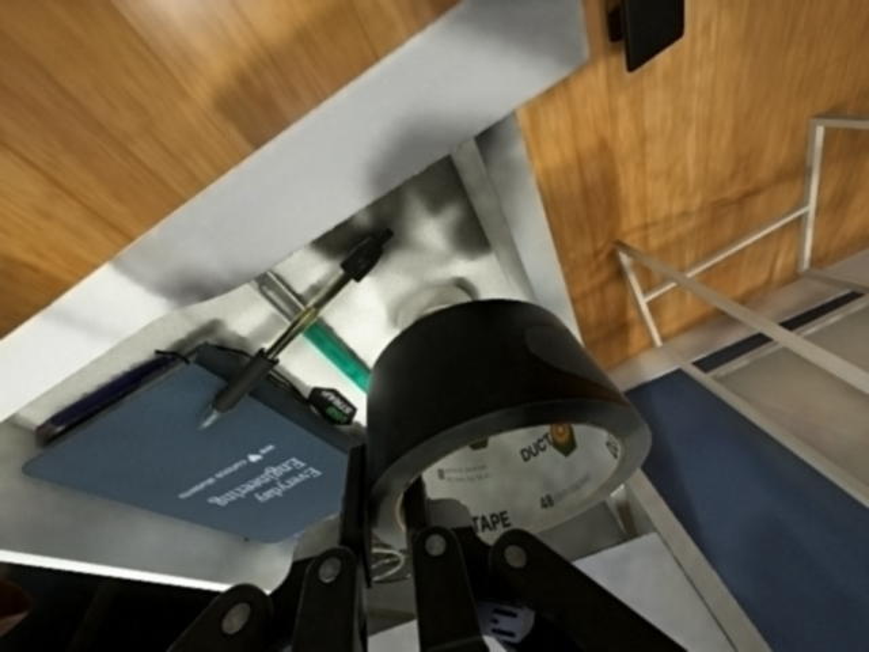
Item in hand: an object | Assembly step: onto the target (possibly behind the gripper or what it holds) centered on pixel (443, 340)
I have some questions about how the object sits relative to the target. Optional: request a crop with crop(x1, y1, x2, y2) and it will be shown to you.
crop(310, 240, 650, 580)
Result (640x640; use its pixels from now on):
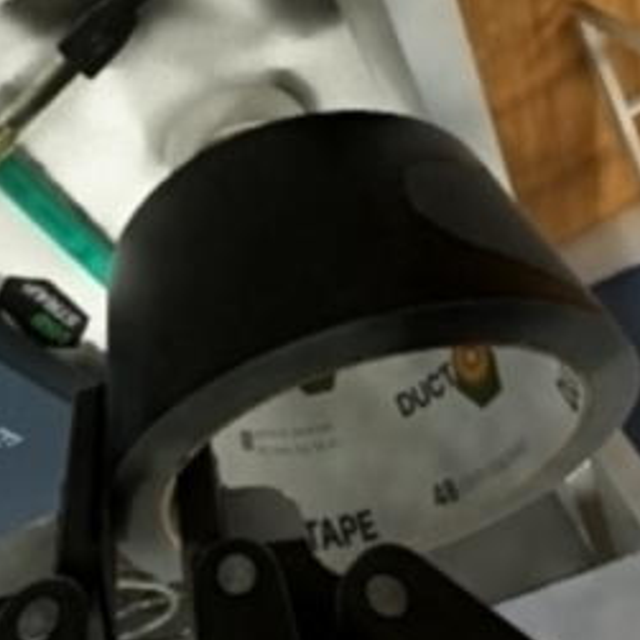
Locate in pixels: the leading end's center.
(307, 271)
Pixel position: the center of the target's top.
(252, 188)
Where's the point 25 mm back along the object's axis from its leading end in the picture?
(338, 360)
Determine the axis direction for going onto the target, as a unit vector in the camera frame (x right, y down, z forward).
[-0.19, -0.61, 0.77]
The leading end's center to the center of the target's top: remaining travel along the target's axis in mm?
39.1 mm
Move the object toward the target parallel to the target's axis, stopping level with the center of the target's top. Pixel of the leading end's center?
(270, 173)
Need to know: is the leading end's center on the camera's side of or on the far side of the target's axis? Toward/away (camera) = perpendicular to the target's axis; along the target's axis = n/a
camera's side
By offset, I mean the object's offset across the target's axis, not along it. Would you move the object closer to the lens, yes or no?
No
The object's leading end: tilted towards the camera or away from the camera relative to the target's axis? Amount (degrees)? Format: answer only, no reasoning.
0°
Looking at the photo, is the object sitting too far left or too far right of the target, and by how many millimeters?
Too far right, 6.9 mm
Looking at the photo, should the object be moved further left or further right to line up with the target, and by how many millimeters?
Further left, 6.9 mm
